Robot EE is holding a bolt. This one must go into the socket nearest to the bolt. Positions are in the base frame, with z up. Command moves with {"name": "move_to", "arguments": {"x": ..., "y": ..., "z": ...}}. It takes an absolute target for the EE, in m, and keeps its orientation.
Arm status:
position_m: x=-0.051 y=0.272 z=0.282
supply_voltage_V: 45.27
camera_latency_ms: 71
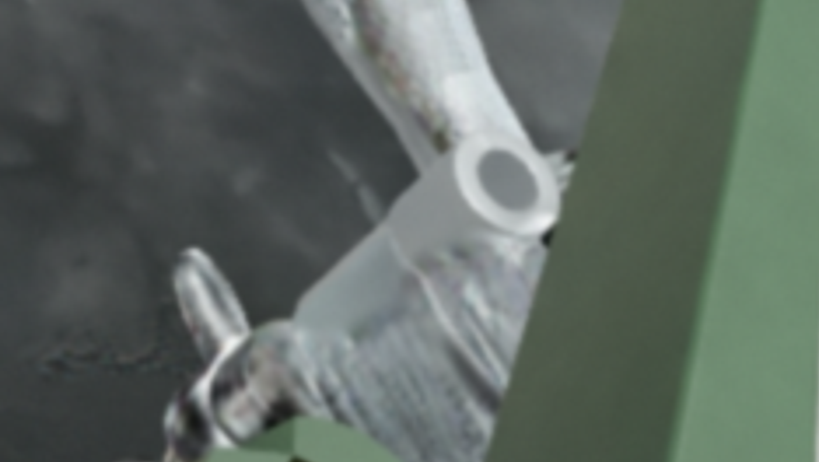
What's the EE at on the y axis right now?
0.272
